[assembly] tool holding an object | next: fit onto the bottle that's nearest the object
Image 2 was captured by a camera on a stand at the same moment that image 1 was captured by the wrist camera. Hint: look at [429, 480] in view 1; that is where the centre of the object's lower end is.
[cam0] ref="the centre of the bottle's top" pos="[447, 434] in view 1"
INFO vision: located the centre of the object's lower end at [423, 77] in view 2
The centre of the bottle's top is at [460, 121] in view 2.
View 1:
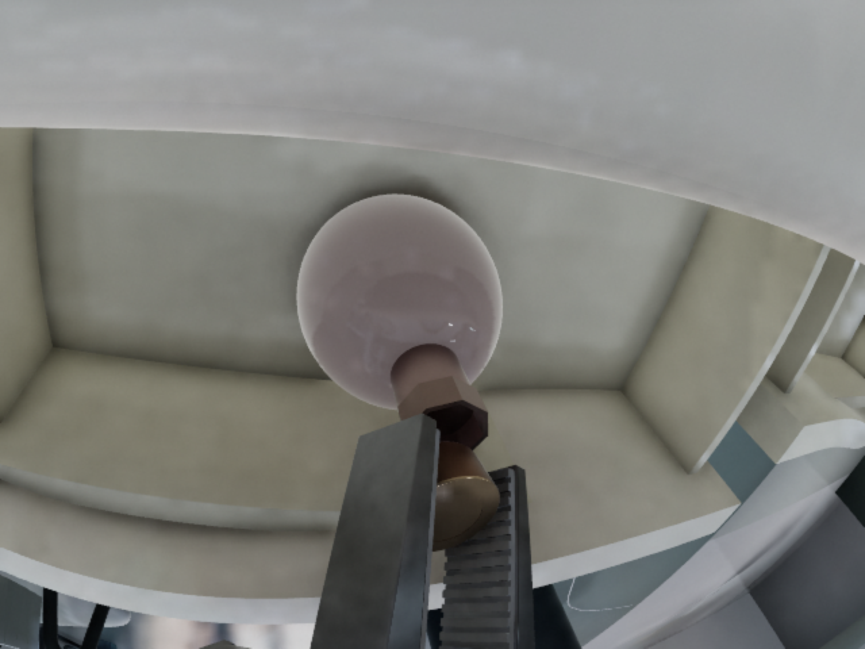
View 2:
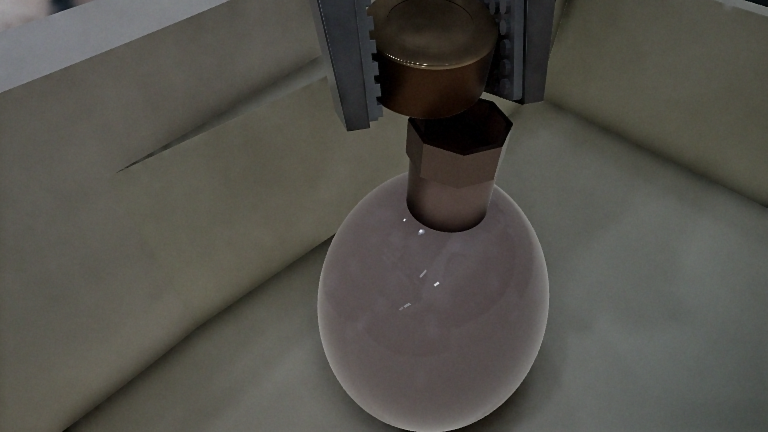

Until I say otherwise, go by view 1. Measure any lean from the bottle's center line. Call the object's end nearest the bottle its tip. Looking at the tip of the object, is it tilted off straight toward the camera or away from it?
Away
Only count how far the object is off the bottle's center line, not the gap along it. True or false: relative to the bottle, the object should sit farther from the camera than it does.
False
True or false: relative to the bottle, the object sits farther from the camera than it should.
True
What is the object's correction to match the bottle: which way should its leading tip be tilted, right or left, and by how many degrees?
Right, 8 degrees
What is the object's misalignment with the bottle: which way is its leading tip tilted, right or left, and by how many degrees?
Left, 8 degrees
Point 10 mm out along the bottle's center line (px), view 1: [458, 462]
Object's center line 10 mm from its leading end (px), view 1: [442, 506]
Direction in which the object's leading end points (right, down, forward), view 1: [-0.34, -0.43, 0.84]
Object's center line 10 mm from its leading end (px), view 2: [428, 40]
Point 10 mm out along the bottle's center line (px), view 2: [467, 82]
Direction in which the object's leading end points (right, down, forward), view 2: [-0.02, 0.55, 0.83]
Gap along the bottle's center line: 4.1 mm
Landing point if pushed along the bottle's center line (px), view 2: [422, 92]
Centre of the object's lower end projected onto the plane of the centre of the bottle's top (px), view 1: [426, 469]
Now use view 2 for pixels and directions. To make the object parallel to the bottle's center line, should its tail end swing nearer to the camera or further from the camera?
Further
